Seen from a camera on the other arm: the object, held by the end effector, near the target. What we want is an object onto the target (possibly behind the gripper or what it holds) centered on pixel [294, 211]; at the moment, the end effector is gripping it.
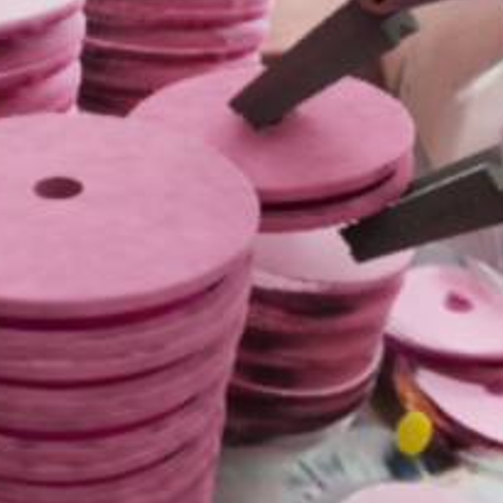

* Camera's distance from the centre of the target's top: 32.0 cm

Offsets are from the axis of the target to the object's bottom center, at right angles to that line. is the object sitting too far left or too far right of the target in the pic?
too far left

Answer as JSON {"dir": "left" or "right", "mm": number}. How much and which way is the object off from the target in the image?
{"dir": "left", "mm": 11.0}
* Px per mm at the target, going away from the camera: 1.3

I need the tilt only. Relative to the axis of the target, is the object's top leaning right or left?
Left

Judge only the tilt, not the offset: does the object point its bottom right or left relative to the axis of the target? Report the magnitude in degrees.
Right, 12°
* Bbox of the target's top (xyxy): [169, 156, 415, 282]
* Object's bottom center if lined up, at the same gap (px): (309, 139)

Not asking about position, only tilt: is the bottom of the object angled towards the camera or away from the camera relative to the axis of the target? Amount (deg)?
Away, 4°

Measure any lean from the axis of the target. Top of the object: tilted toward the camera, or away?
Toward
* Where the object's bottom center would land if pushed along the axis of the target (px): (256, 236)
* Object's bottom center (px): (269, 160)
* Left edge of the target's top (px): (169, 188)
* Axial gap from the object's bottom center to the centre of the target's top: 30.4 mm

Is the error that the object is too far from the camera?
No
